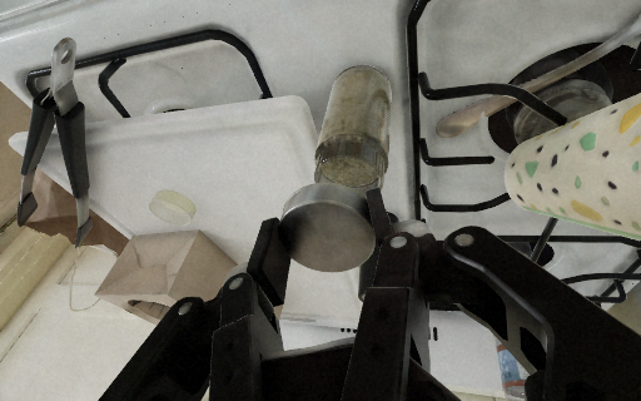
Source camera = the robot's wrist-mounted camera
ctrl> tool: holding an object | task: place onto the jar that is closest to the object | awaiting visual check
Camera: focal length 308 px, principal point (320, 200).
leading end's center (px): (328, 220)
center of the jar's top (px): (348, 181)
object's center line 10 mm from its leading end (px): (326, 235)
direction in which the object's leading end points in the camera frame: [0.14, -0.60, 0.79]
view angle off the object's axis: 41°
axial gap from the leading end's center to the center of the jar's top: 30 mm
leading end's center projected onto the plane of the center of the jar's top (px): (337, 175)

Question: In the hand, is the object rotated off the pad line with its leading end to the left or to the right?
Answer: right

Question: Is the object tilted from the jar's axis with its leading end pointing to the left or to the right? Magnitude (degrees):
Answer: left, 1°

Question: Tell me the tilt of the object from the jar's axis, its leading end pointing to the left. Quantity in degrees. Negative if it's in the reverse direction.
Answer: +1

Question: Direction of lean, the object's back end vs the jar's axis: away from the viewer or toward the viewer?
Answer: toward

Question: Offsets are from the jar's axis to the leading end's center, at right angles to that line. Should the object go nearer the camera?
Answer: No

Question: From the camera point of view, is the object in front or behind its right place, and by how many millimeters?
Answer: In front, 3 mm
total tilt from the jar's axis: 14°
